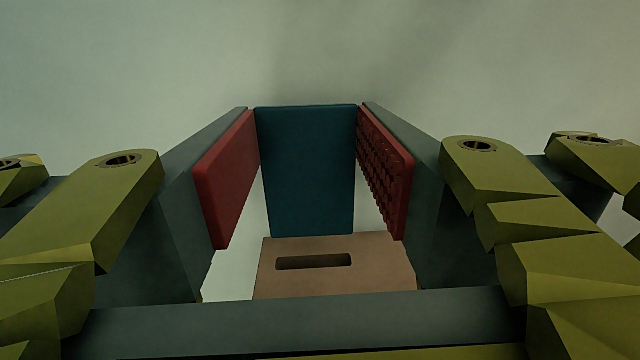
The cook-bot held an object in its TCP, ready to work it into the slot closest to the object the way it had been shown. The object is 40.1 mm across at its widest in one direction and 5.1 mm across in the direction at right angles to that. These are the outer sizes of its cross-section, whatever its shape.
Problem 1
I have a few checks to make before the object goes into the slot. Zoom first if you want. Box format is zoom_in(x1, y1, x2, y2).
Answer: zoom_in(110, 50, 420, 360)
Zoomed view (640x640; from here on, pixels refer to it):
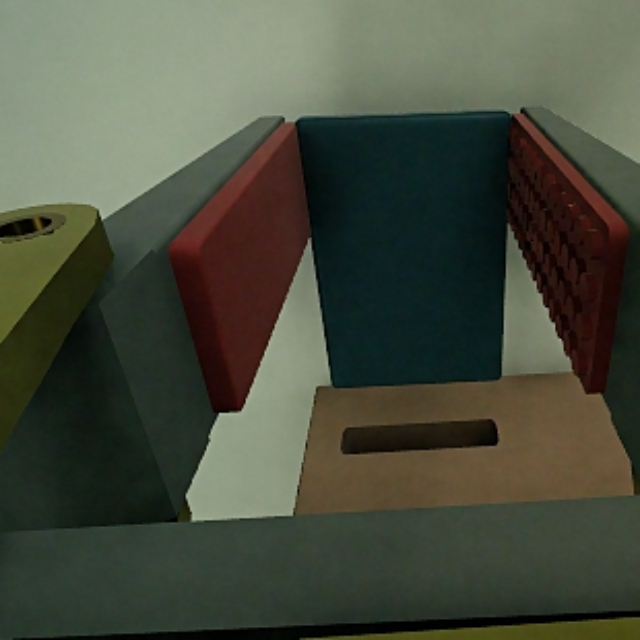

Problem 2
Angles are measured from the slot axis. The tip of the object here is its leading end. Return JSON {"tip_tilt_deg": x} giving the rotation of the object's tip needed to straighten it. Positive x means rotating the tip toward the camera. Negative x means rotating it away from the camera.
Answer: {"tip_tilt_deg": -5}

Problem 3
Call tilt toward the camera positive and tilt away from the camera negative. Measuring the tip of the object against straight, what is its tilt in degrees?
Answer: +5°
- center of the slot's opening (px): [419, 436]
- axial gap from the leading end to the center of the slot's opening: 31.8 mm
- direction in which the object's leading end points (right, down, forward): [0.03, 0.89, 0.45]
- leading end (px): [417, 380]
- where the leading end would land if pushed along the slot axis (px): [422, 466]

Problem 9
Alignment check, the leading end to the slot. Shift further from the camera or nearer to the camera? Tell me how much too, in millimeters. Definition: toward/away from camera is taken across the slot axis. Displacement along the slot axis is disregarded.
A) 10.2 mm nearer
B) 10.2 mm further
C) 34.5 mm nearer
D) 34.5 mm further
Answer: B
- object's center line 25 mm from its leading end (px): [412, 288]
